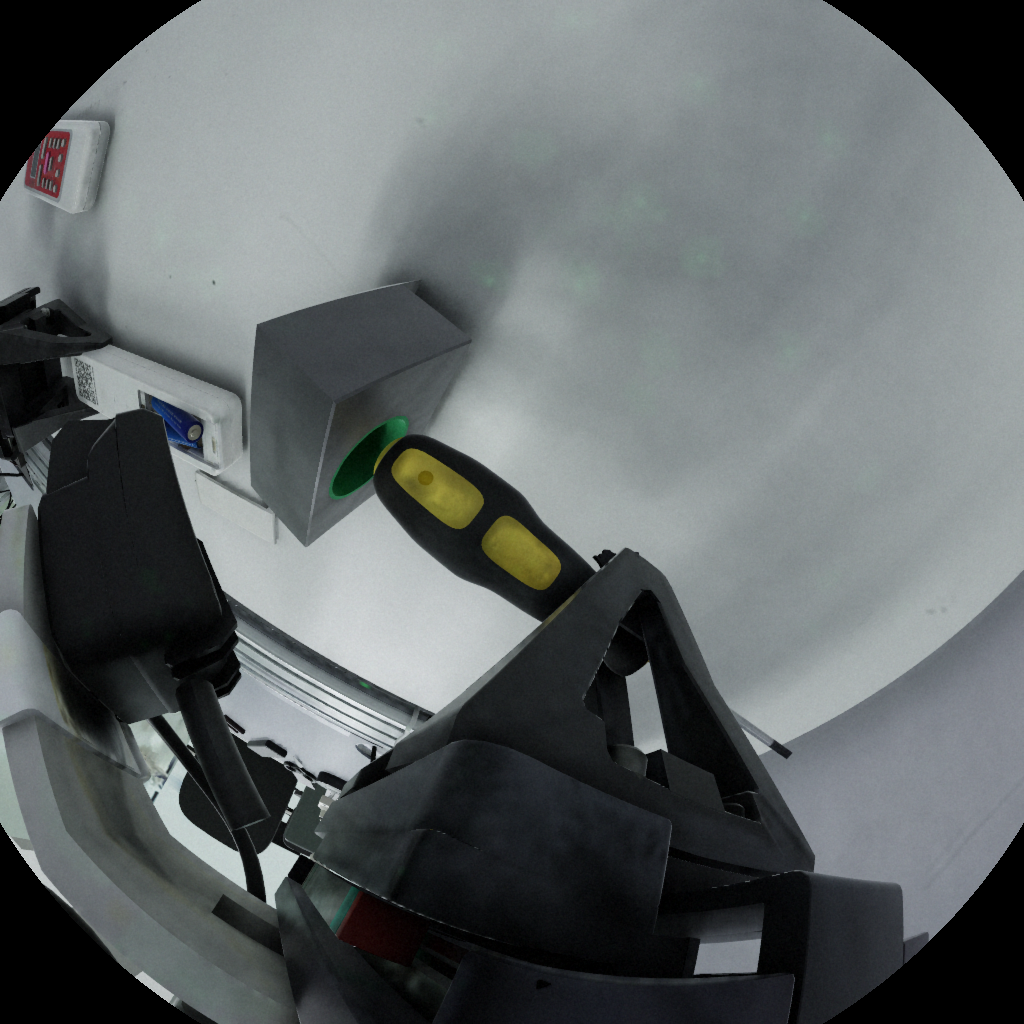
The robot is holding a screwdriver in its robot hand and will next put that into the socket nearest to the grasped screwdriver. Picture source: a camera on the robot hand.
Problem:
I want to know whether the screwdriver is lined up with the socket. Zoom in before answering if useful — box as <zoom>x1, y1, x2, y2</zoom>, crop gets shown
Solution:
<zoom>220, 280, 580, 640</zoom>
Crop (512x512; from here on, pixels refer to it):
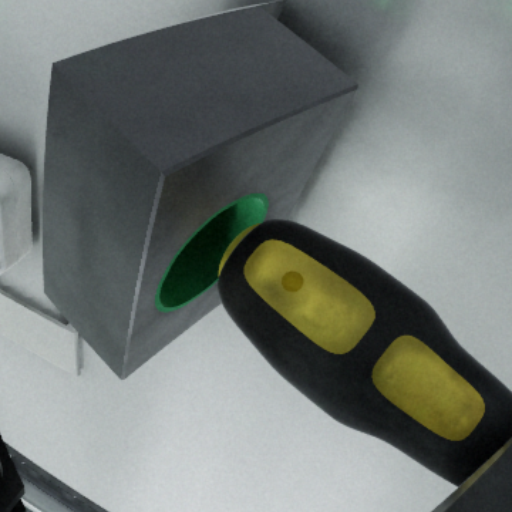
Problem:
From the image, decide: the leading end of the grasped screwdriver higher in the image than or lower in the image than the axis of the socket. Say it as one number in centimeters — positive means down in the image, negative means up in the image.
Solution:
-0.38
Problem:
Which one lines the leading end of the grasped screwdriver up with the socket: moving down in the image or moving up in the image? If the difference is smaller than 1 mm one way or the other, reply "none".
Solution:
Down
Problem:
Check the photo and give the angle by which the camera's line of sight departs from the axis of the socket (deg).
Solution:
71°
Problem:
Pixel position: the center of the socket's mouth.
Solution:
x=213, y=253
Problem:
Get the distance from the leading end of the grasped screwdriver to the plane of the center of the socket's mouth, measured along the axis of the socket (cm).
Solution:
0.36 cm
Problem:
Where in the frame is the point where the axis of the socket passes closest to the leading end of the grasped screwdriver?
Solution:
x=226, y=266
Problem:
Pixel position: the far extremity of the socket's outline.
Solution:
x=228, y=267
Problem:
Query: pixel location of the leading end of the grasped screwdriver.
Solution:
x=234, y=245
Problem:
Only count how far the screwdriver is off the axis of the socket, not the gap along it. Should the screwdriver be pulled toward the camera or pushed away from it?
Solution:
pushed
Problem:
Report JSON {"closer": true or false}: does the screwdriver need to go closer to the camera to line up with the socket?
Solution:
{"closer": false}
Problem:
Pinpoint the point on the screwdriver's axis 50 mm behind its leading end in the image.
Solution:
x=455, y=418
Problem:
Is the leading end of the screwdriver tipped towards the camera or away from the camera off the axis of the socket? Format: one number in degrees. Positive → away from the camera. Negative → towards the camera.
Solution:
1
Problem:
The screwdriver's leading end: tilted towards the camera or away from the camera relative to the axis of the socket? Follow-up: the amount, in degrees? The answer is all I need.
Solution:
Away, 1°
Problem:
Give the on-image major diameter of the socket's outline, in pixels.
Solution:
144 px
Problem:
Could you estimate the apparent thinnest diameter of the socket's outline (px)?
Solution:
47 px
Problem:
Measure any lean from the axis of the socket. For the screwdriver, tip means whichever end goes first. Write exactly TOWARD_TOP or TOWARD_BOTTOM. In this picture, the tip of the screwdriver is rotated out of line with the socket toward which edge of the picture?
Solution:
TOWARD_BOTTOM
